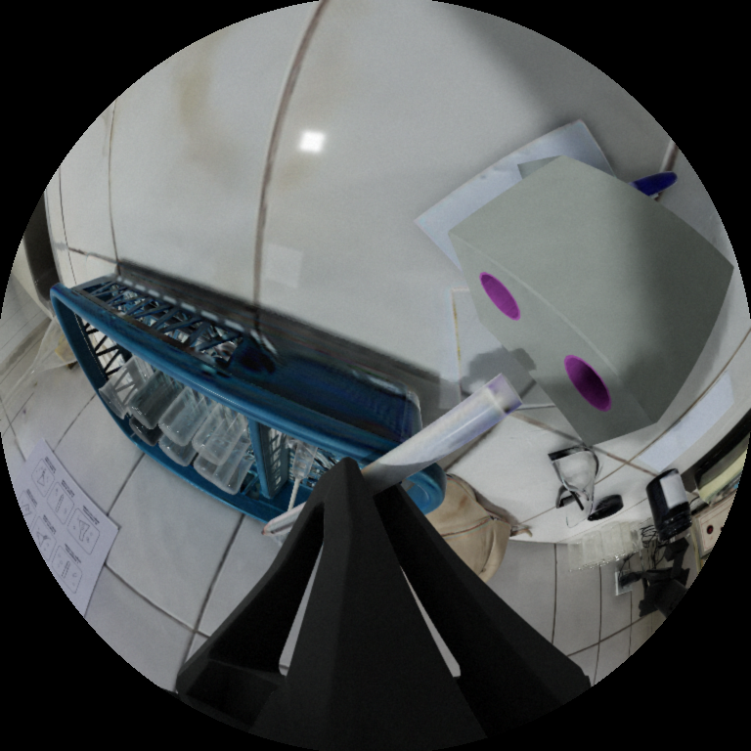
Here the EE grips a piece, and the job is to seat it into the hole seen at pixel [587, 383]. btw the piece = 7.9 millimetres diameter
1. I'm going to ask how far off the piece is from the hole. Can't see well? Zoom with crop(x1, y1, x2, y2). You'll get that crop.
crop(380, 220, 690, 530)
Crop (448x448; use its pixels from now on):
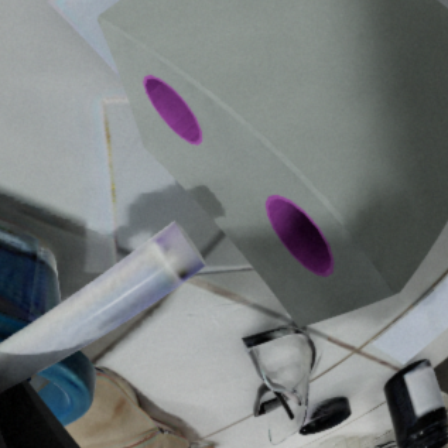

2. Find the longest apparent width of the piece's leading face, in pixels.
55 px

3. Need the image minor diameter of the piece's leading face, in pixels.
5 px

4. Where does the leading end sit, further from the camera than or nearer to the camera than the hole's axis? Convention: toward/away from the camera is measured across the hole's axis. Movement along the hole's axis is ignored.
further

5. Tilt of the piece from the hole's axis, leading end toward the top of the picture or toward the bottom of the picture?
down

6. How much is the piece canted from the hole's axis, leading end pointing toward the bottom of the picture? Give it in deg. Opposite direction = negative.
4

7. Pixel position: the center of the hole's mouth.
(298,236)

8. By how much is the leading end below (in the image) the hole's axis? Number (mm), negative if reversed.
-9.6

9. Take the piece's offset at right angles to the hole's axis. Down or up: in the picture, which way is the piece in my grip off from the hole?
up

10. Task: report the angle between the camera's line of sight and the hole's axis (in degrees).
67°

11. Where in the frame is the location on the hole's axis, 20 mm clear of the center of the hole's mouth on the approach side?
(188,334)

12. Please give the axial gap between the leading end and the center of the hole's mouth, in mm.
12.0 mm

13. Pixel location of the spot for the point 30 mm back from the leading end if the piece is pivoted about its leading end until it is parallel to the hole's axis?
(24,365)

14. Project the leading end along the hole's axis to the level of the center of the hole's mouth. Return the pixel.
(250,190)

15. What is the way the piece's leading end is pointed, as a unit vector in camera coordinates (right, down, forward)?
[0.66, -0.60, -0.45]

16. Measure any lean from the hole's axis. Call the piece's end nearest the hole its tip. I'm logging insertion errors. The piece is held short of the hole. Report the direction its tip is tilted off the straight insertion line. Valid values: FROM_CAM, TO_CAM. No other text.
TO_CAM

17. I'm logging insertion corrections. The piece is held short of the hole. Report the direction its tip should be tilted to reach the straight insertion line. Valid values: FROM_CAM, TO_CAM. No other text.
FROM_CAM

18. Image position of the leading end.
(190,242)
